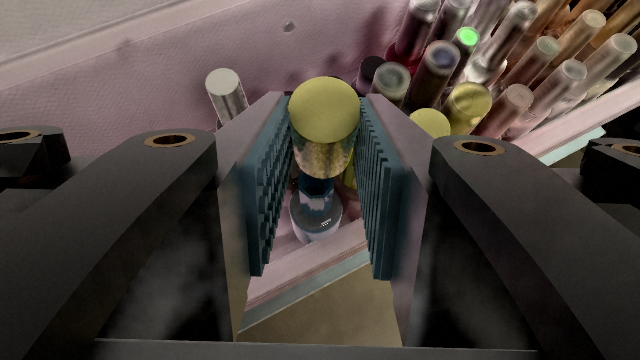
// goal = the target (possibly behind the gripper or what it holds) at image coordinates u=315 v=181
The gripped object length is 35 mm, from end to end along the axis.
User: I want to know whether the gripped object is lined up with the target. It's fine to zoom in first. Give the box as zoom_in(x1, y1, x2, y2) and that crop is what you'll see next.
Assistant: zoom_in(240, 40, 430, 230)
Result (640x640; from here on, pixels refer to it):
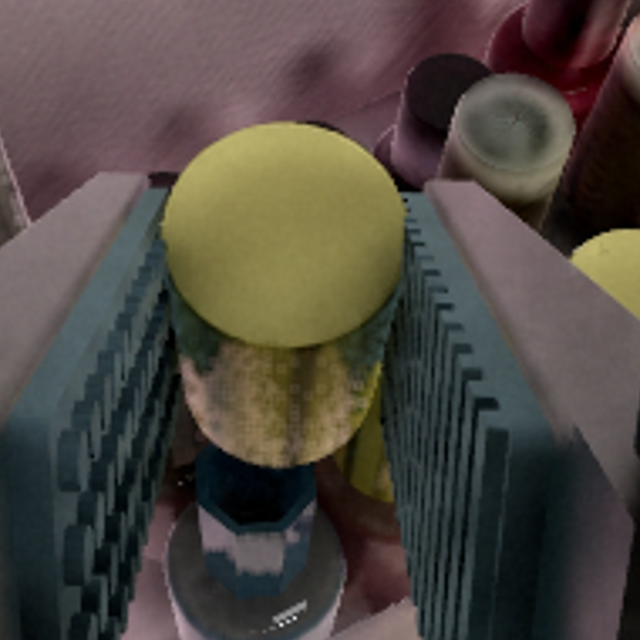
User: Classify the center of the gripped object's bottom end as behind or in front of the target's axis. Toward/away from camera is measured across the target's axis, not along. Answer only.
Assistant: Behind
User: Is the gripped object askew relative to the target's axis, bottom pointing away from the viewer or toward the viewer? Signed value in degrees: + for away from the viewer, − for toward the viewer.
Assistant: 5
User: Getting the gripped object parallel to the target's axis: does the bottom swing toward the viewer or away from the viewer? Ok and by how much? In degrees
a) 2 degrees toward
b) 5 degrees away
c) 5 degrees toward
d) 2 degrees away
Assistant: c
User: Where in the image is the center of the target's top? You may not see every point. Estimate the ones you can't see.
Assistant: (255, 477)
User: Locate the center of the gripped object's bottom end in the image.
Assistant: (279, 376)
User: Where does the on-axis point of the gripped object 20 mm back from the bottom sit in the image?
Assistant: (282, 303)
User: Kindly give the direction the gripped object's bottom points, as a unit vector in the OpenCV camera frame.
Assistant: [-0.01, 0.26, 0.96]
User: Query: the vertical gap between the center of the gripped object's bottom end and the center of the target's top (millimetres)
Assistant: 24.4
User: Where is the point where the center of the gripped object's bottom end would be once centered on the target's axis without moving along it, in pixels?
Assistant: (255, 399)
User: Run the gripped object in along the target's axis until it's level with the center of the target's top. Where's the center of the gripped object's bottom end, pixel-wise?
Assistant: (275, 457)
